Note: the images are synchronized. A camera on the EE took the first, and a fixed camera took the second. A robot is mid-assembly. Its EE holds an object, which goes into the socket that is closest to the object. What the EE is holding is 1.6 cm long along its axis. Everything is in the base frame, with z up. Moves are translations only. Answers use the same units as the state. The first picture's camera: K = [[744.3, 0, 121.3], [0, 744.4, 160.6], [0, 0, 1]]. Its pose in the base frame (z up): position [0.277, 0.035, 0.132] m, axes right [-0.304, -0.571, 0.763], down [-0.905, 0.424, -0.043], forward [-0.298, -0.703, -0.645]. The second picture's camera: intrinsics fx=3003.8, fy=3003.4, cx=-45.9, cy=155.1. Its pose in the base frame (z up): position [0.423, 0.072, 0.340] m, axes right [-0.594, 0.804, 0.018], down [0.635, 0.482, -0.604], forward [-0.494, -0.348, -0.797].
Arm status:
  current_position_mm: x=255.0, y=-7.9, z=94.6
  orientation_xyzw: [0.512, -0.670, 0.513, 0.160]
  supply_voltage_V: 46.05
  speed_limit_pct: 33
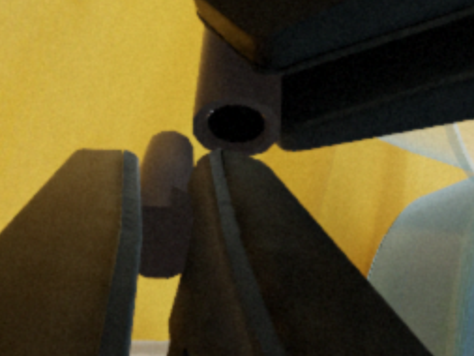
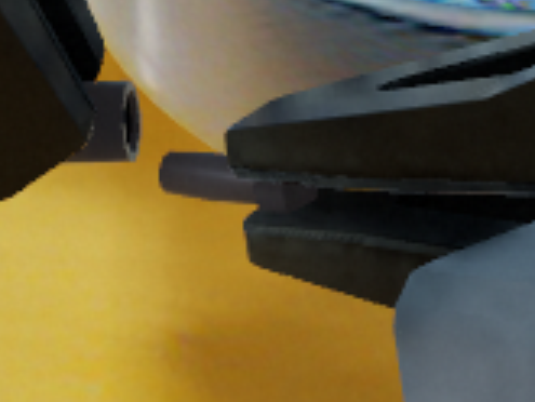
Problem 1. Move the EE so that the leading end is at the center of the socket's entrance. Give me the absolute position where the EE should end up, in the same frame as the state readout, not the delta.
x=254.7, y=-13.4, z=98.7

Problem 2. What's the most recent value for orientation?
[0.512, -0.670, 0.513, 0.160]
